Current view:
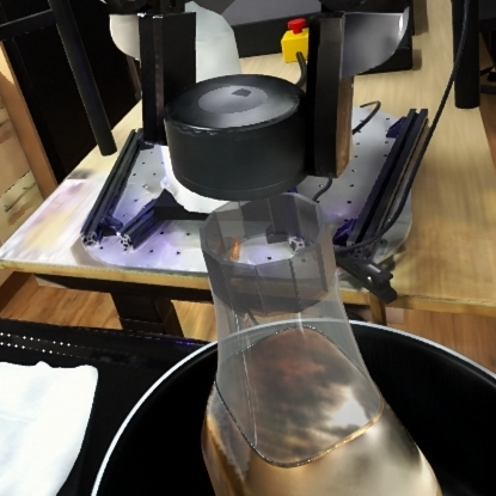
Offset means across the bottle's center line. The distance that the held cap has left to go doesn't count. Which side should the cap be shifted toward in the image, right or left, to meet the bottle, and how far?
Right, 1.9 mm
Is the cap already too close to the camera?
No
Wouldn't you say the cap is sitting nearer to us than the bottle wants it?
No
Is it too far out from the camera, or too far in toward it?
Too far out from the camera, 11.7 mm.
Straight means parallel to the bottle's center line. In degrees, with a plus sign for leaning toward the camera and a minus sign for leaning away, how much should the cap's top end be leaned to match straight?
-2°
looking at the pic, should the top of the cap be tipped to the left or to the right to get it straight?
left
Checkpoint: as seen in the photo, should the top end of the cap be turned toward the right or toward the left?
left
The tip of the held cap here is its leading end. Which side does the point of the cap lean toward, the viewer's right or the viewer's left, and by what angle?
The viewer's left, 6°
